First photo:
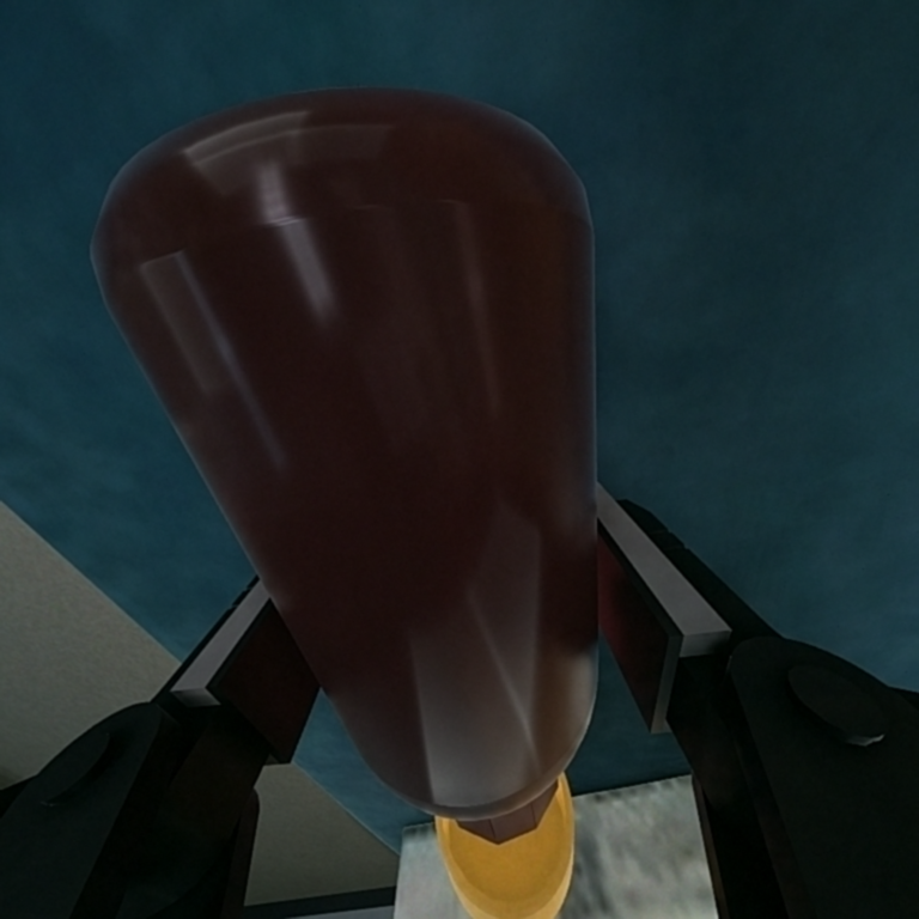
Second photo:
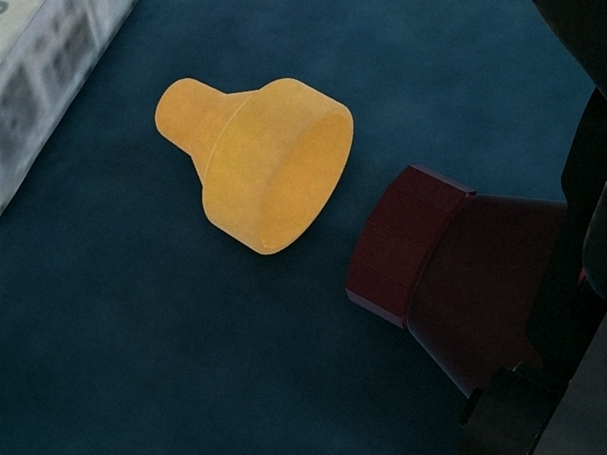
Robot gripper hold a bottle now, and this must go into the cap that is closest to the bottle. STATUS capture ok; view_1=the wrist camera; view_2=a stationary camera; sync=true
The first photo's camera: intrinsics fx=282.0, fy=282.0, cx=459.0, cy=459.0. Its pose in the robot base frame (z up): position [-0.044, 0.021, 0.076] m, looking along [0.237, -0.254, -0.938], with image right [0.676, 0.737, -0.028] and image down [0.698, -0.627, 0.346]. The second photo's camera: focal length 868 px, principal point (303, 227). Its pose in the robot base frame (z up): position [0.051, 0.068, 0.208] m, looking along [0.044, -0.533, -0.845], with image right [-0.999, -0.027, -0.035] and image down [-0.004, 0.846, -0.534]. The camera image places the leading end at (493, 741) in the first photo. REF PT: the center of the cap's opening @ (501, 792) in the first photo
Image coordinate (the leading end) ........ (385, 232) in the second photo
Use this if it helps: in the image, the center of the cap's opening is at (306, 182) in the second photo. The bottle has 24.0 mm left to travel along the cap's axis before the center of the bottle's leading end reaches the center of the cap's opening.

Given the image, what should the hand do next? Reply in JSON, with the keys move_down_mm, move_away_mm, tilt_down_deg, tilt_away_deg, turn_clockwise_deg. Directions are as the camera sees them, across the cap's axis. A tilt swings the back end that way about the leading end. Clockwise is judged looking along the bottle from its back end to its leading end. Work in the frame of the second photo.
{"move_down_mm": -0.7, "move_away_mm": -1.4, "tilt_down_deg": 3, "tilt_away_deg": 0, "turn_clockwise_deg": 0}
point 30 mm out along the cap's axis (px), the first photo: (492, 735)
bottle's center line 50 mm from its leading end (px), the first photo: (463, 620)
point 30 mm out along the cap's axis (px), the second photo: (405, 241)
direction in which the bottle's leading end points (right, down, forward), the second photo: [-0.83, -0.44, 0.34]
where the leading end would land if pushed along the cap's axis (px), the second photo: (306, 185)
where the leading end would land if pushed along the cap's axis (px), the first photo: (500, 785)
